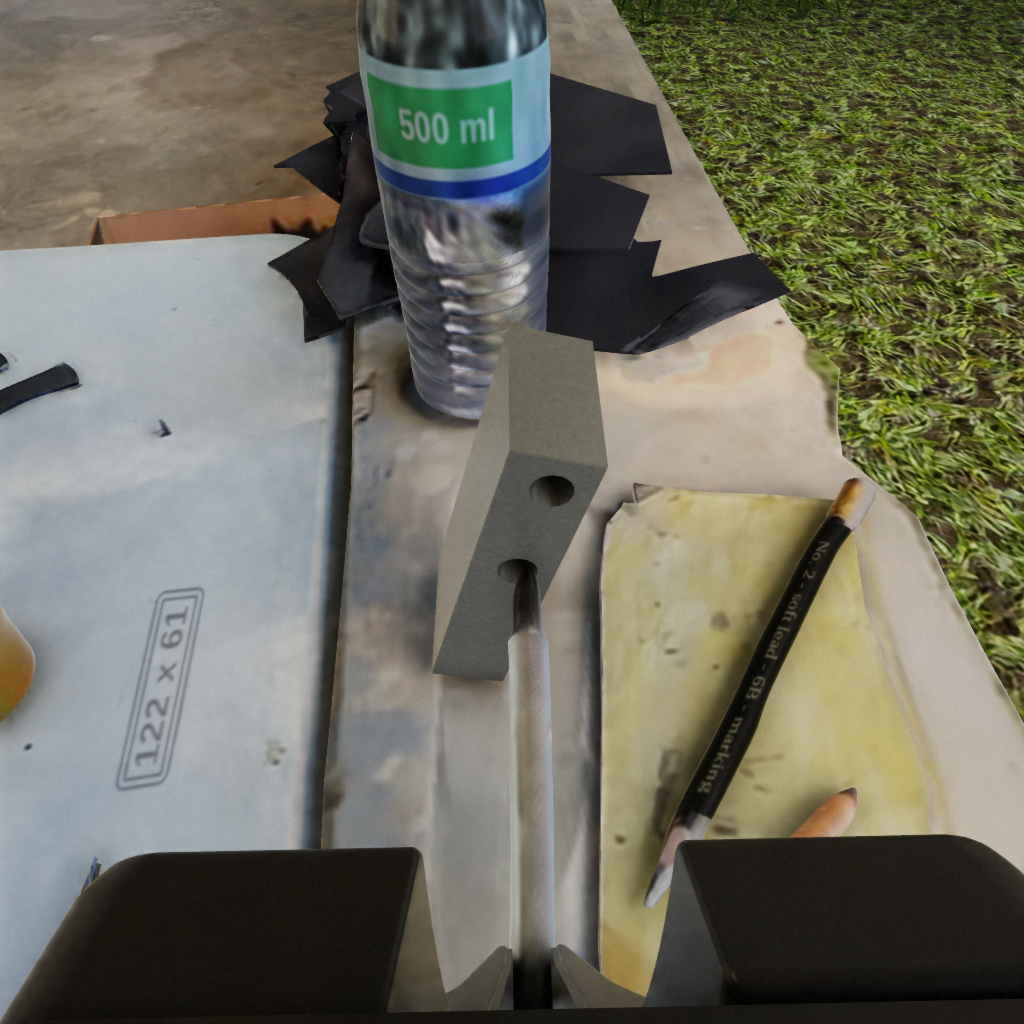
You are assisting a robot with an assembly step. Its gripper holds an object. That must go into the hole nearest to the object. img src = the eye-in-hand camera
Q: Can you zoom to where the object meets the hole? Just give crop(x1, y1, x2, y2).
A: crop(430, 510, 610, 690)
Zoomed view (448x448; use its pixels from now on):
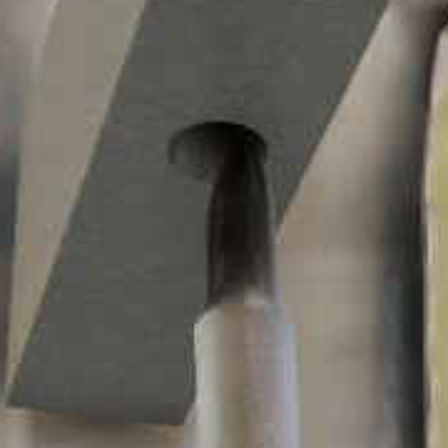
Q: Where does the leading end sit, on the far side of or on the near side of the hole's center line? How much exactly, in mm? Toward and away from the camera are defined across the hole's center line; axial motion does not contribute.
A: 2.1 mm to the near side
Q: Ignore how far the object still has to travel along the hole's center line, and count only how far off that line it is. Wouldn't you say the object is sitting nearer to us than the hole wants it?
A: Yes
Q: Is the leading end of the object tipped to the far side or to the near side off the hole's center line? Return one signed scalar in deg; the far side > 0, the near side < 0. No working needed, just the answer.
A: 4
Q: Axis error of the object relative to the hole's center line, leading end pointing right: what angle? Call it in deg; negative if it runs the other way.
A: 1
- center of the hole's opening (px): (216, 153)
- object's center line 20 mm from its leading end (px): (244, 306)
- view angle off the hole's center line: 53°
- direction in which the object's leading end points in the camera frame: [0.01, -0.71, 0.70]
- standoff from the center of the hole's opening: 1.7 mm
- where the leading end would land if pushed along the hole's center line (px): (243, 140)
